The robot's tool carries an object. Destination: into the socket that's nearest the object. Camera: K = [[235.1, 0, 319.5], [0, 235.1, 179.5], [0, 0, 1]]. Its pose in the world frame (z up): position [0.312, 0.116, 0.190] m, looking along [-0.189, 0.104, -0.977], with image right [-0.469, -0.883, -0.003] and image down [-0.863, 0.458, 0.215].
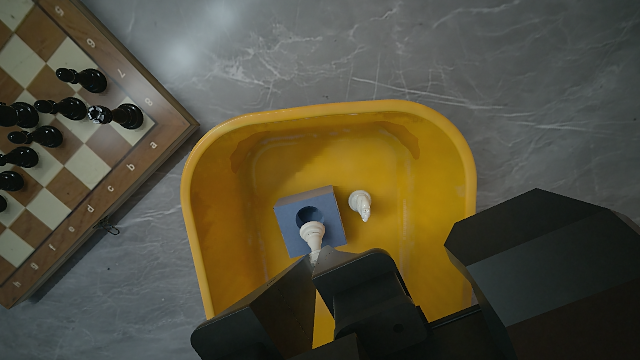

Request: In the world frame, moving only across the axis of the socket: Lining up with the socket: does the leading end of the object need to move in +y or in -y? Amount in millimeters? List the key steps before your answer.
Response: Move right ≈ -2.5 mm, along [-0.56, -0.83, 0.00]
Move away from the camera ≈ -5.5 mm, along [-0.83, 0.56, 0.00]
y: -2.5 × -0.83 + -5.5 × 0.56 = -1.0 mm
Answer: -y, 1.0 mm
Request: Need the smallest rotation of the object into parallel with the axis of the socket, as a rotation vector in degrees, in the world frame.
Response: [2, 27, 0]
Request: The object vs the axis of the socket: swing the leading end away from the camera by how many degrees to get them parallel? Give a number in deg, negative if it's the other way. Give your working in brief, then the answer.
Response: Leading end at [312, 229]
20 mm back along its center line: [316, 252]
If it were straight, that would be at [310, 242]
The difference has a component of 11.0 px away from the camera
At about 1.39 px/mm, that's 11.0 / 1.39 = 7.9 mm
Its back end leans asin(7.9 / 20) = 23° that way, so its leading end points toward the camera
Answer: 23
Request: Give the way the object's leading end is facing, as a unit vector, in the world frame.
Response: [0.46, -0.03, -0.89]
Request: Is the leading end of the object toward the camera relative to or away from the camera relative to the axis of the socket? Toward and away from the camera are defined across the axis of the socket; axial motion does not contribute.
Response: Away
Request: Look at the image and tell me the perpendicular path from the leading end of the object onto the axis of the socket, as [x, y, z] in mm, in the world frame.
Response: [5.9, -1.0, 0.0]
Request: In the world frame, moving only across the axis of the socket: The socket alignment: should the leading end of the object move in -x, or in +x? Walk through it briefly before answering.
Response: Move right ≈ -2.5 mm, along [-0.56, -0.83, 0.00]
Move away from the camera ≈ -5.5 mm, along [-0.83, 0.56, 0.00]
x: -2.5 × -0.56 + -5.5 × -0.83 = 6.0 mm
Answer: +x
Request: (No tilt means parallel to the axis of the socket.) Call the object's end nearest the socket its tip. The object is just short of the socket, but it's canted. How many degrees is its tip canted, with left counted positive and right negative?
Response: +14°
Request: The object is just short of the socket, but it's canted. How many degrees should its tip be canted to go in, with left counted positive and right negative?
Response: -14°
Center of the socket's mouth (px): [309, 219]
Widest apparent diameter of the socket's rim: 28 px
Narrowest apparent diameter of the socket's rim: 26 px
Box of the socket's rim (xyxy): [295, 206, 323, 232]
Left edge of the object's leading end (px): [299, 230]
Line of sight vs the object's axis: 50 degrees
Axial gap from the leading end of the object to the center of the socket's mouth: 4.8 mm
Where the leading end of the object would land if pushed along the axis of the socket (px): [312, 226]
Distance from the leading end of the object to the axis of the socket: 6.0 mm
